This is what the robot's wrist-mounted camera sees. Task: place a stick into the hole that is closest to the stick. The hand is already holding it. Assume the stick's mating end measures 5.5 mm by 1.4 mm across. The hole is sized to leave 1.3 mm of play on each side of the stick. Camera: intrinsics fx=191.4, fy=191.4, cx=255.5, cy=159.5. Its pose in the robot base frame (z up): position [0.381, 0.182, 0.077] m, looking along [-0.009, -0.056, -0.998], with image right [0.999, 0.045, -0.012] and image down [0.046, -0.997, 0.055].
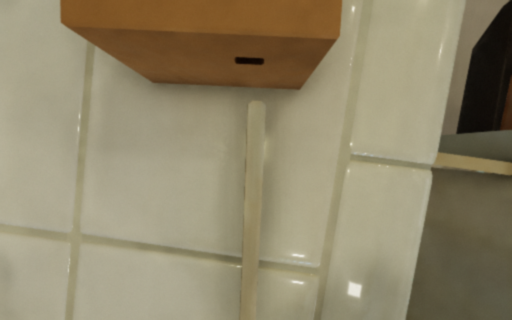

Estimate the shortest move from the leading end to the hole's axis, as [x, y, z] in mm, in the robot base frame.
[-2.6, 0.0, 0.2]
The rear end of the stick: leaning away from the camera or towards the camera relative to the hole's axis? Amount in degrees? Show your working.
If it were straight, the stick would be seen about 76° from end-on
It's seen about 81° from end-on
Its rear end leans 81 - 76 = 5° away from the camera, so its leading end points towards the camera
Answer: away, 5 degrees
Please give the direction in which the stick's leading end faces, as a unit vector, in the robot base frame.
[0.01, 1.00, 0.08]
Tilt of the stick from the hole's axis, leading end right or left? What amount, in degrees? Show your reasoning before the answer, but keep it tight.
Leading end at (256, 101)
50 mm back along its center line: (248, 265)
If it were straight, that would be at (249, 274)
The difference has a component of 0.7 px left
At about 3.29 px/mm, that's 0.7 / 3.29 = 0.2 mm
Its rear end leans asin(0.2 / 50) = 0° that way
Answer: 0 degrees
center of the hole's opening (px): (249, 61)
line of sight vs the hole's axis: 66 degrees
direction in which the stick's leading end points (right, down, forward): [0.05, -0.99, -0.14]
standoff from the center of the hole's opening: 10.7 mm
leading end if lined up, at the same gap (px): (247, 100)
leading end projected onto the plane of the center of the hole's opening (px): (258, 61)
